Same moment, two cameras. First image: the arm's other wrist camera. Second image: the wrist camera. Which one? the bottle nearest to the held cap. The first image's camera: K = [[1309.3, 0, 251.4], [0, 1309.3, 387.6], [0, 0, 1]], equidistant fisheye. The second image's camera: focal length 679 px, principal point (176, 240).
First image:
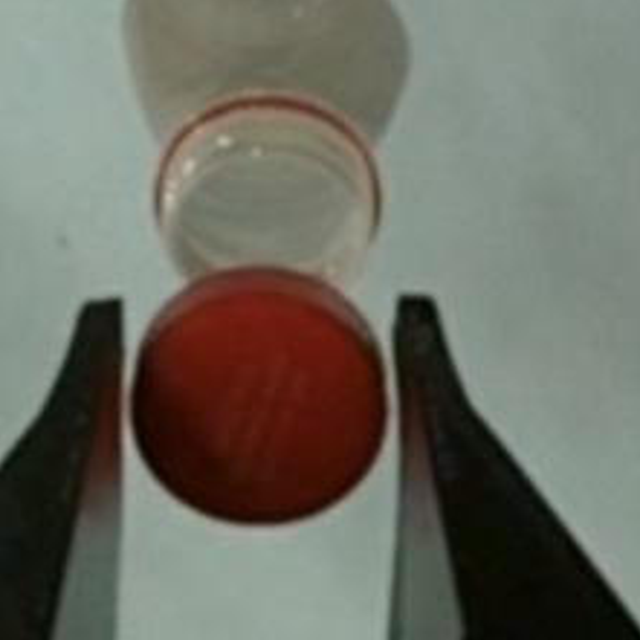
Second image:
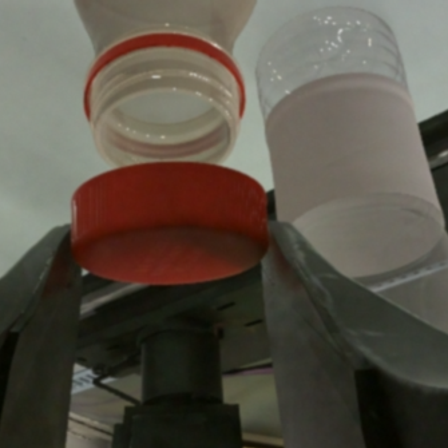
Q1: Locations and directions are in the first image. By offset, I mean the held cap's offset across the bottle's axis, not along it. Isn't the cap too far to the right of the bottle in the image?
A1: No
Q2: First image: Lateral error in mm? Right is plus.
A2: -0.7 mm
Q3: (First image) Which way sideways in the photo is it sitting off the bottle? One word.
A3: left
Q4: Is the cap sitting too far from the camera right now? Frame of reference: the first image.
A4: Yes
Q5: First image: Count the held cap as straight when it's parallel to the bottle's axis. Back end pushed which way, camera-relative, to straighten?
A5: Away from the camera.
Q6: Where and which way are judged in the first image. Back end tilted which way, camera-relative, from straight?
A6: Toward the camera.
